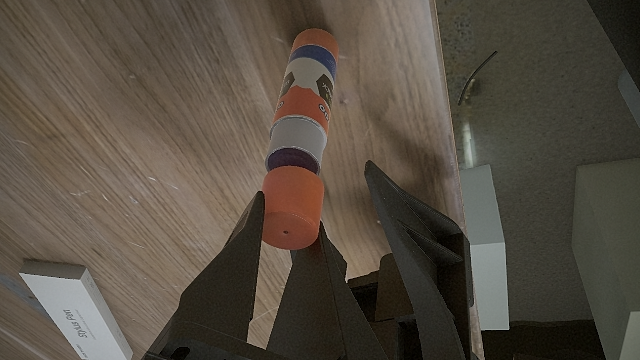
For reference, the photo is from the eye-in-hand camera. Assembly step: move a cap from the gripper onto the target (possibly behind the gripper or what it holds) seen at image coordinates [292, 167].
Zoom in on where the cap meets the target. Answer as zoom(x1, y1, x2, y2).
zoom(230, 120, 370, 260)
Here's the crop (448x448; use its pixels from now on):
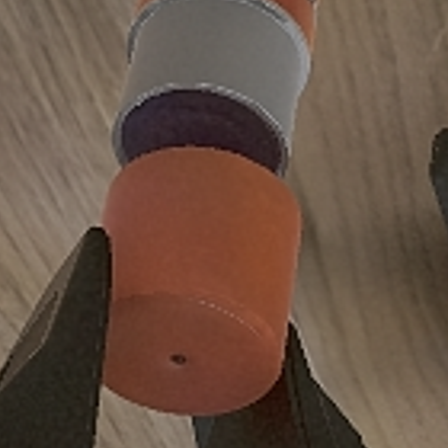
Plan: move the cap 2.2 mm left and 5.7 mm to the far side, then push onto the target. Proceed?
No. That move goes the wrong way. Shift the cap 2.2 mm left and 5.7 mm to the near side. Then guide it straight on.
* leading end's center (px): [203, 215]
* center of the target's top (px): [199, 150]
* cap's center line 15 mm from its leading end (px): [188, 300]
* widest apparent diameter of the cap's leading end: 198 px
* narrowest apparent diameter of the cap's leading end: 131 px
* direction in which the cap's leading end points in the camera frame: [0.09, -0.73, 0.68]
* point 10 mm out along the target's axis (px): [189, 203]
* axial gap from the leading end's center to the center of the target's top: 6.6 mm
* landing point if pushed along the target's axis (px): [209, 181]
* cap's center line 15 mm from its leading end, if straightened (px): [187, 299]
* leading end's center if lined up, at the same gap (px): [193, 184]
